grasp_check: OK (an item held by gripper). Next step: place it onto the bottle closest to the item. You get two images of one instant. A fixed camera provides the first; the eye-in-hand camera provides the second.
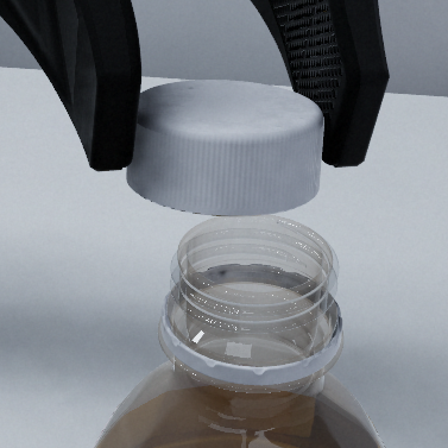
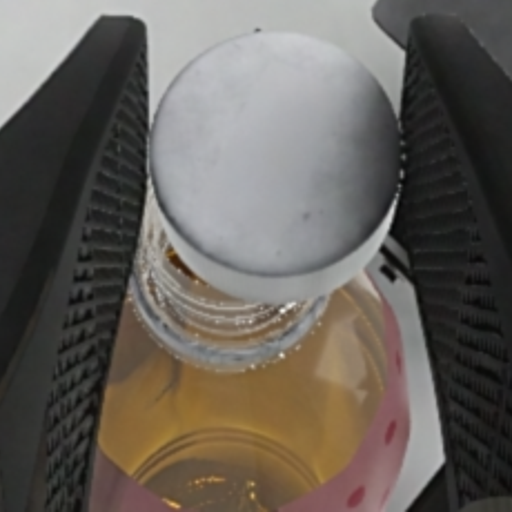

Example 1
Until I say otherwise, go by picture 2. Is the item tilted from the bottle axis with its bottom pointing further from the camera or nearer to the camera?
Further

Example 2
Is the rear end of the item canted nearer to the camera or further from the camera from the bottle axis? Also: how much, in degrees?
Nearer, 9°

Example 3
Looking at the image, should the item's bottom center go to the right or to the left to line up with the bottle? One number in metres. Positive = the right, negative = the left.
-0.006

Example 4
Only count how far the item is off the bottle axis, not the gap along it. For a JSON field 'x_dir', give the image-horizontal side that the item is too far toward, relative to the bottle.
right

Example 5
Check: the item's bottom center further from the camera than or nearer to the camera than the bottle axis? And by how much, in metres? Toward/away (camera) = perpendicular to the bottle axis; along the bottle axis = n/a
Nearer, 0.002 m
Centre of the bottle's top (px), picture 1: (256, 251)
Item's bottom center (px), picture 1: (222, 181)
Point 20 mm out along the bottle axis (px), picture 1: (262, 140)
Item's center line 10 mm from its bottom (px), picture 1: (225, 120)
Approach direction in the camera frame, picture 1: [-0.02, 0.90, 0.44]
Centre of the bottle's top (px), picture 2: (230, 211)
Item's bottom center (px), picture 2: (275, 179)
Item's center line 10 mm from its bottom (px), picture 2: (275, 149)
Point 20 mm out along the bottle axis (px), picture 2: (232, 131)
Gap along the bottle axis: 0.012 m
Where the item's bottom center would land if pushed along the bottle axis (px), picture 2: (271, 226)
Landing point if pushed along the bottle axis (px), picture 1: (219, 247)

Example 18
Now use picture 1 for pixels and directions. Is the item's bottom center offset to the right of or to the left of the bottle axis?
Left
